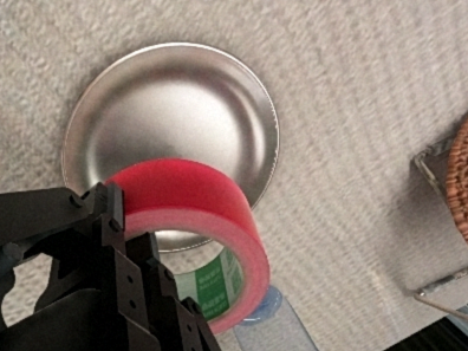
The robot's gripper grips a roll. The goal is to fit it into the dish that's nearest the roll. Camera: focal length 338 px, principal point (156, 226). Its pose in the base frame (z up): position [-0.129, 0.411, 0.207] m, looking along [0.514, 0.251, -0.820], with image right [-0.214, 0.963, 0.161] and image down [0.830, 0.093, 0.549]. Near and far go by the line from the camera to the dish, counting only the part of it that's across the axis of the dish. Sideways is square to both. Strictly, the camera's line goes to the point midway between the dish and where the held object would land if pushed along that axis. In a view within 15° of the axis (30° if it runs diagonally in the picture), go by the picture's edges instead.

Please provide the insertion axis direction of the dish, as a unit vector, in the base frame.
[0.00, 0.00, -1.00]
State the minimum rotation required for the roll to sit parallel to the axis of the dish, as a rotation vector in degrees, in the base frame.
[-9, -7, 0]
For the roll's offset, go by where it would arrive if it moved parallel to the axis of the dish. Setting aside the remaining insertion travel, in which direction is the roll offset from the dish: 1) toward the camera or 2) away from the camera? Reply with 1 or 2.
2
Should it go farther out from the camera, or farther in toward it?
Farther in toward the camera, 26.8 mm.
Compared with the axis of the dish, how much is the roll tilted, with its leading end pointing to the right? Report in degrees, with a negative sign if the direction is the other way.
11
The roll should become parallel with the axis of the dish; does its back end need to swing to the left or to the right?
right
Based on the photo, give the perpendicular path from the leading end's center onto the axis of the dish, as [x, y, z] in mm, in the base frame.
[-33.0, 1.2, 0.0]
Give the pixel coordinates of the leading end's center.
(169, 233)
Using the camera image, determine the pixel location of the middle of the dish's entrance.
(174, 166)
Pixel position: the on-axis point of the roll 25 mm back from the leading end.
(169, 261)
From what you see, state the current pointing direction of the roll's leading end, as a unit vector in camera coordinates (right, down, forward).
[0.01, -0.63, 0.78]
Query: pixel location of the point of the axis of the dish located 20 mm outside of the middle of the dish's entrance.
(181, 180)
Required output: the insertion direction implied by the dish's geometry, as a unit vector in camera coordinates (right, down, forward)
[-0.16, -0.55, 0.82]
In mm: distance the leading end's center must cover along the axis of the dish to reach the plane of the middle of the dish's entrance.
26.8 mm
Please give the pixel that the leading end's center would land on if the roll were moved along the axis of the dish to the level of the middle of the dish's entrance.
(161, 210)
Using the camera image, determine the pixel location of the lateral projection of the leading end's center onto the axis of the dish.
(184, 185)
